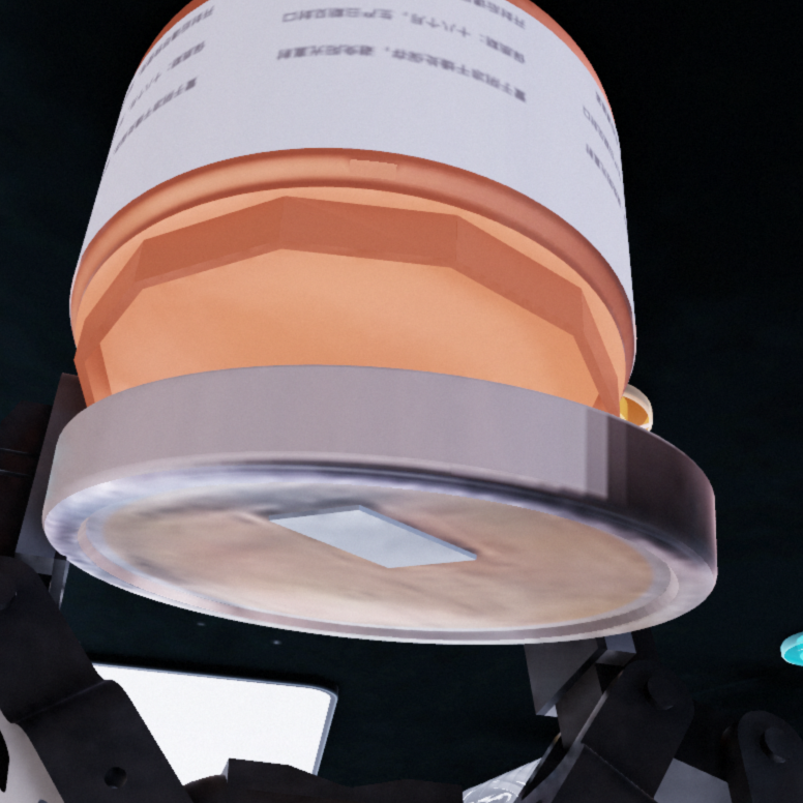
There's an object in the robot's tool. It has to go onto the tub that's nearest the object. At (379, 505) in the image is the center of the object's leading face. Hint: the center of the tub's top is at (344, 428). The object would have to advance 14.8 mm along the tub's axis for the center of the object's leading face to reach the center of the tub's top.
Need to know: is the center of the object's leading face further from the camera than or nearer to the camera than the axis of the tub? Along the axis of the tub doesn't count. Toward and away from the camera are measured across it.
Nearer
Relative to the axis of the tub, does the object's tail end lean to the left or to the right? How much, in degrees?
Left, 1 degree
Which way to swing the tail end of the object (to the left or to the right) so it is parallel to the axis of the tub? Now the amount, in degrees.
Right, 1 degree
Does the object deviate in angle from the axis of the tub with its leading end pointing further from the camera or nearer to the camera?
Nearer
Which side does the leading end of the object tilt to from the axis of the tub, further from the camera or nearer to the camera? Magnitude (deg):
Nearer, 10 degrees
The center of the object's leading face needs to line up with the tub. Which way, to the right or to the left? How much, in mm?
Left, 5.9 mm
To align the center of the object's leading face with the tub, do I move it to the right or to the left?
Left
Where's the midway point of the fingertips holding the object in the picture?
(326, 447)
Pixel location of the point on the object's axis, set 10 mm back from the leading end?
(373, 576)
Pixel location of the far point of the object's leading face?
(369, 580)
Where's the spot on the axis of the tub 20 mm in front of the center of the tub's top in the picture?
(333, 550)
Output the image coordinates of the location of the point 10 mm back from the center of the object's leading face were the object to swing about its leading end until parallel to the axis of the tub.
(375, 572)
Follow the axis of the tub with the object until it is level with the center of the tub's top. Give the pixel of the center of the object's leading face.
(386, 415)
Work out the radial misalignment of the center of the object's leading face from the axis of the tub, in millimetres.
7.4 mm
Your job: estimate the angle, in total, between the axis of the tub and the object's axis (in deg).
10 degrees
